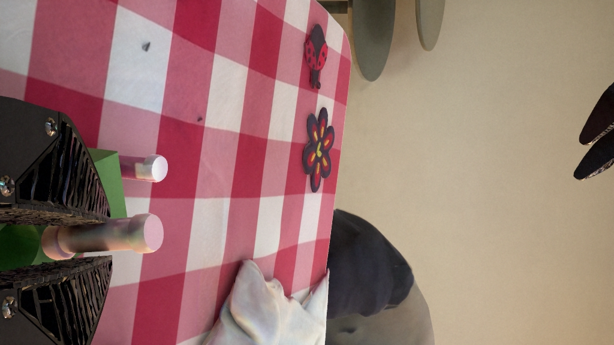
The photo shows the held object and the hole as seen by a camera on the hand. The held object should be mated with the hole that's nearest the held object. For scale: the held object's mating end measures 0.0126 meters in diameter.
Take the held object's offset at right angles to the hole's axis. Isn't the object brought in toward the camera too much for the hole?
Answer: No
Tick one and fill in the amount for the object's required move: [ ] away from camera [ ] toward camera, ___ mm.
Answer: Toward camera, 10.5 mm
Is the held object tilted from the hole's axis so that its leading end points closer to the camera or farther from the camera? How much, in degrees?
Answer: 0.7 degrees closer
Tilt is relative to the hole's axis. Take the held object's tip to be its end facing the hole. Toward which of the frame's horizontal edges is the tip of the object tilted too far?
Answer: Toward the bottom edge
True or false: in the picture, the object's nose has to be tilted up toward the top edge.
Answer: True
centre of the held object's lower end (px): (53, 241)
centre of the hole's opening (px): (16, 247)
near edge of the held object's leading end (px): (39, 238)
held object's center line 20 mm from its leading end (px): (103, 237)
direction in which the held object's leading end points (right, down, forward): [-0.95, 0.10, 0.31]
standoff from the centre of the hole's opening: 3.8 mm
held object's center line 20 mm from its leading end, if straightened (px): (100, 251)
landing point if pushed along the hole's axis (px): (44, 239)
